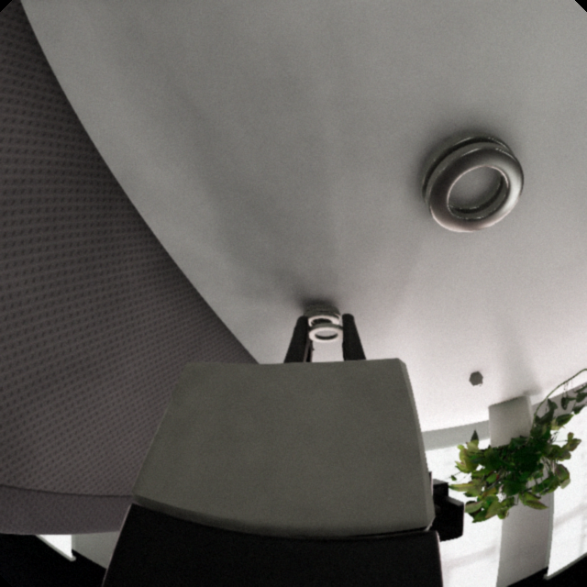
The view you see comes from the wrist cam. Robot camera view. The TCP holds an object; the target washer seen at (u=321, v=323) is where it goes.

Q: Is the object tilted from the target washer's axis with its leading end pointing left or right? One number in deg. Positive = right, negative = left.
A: +0.4

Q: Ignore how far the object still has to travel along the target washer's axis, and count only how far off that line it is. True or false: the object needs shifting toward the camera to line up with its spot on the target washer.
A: False

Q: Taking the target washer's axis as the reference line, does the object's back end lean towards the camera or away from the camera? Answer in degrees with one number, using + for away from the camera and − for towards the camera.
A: -0.6

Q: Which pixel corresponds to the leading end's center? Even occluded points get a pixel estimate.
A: (325, 331)

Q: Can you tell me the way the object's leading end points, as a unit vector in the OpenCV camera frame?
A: [0.04, -0.85, 0.53]

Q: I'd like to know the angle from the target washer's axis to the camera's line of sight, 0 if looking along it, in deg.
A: 64.4 degrees

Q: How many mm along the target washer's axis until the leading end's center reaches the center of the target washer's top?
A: 8.3 mm

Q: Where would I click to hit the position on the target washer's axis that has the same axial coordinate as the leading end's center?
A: (321, 337)

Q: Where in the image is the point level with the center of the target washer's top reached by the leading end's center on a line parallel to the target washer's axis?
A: (325, 316)

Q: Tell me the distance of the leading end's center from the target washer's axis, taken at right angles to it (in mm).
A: 7.9 mm
